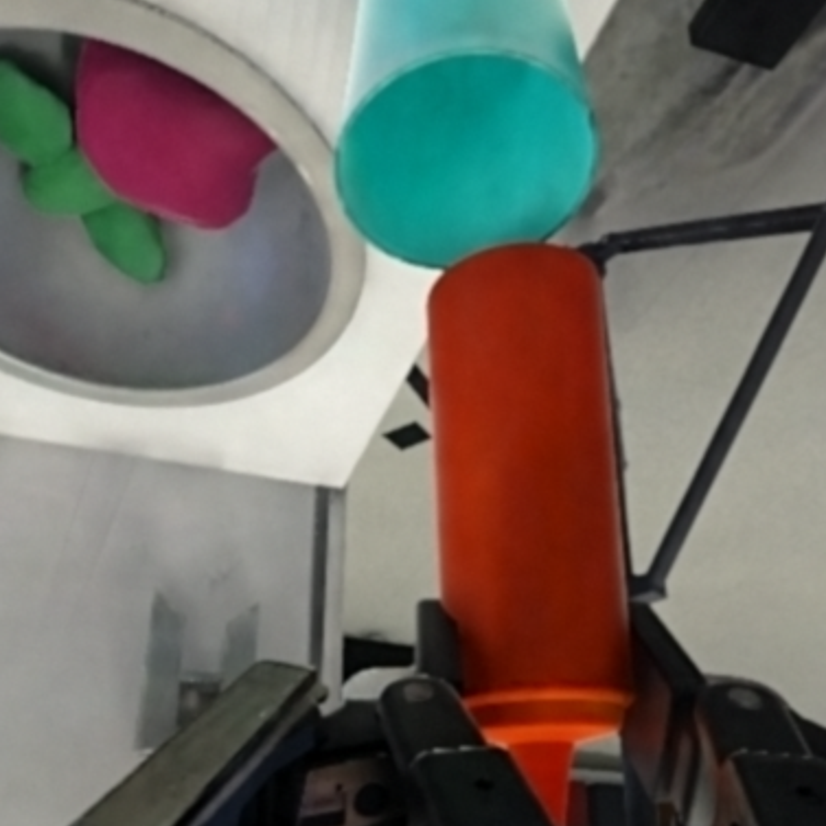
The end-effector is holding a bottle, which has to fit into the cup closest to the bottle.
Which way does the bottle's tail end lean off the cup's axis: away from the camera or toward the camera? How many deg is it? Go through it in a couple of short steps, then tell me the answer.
If it were straight, the bottle would be seen about 49° from end-on
It's seen about 56° from end-on
Its tail end leans 56 - 49 = 7° away from the camera, so its leading end points toward the camera
Final answer: away, 7°
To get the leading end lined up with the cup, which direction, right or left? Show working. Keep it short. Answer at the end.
Leading end at (511, 294), cup at (463, 176)
Gap along the axis ≈ 6.2 mm
Pushed straight in, it lands at (510, 271)
Its miss has a component of 43.0 px right
Scale that way ≈ 5.14 px/mm
Offset = 43.0 / 5.14 = 8.4 mm
Final answer: left
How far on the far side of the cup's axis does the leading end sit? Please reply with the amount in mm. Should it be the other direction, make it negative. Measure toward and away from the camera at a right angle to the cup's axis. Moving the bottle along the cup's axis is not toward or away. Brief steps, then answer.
Leading end at (511, 294), cup at (463, 176)
Gap along the axis ≈ 6.2 mm
Pushed straight in, it lands at (510, 271)
Its miss has a component of 99.8 px away from the camera
Scale that way ≈ 3.9 px/mm
Offset = 99.8 / 3.9 = 25.6 mm
Final answer: 25.6
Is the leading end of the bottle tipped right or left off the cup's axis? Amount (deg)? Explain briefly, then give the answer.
Leading end at (511, 294)
50 mm back along its center line: (524, 520)
If it were straight, that would be at (521, 508)
The difference has a component of 4.1 px right
At about 5.32 px/mm, that's 4.1 / 5.32 = 0.8 mm
Its tail end leans asin(0.8 / 50) = 1° that way, so its leading end points left
Final answer: left, 1°
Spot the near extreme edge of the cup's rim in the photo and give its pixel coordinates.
(455, 56)
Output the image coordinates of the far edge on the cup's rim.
(469, 267)
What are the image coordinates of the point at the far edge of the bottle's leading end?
(510, 341)
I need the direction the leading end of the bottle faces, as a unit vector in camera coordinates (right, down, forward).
[-0.01, -0.97, 0.23]
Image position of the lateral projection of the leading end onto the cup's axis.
(464, 201)
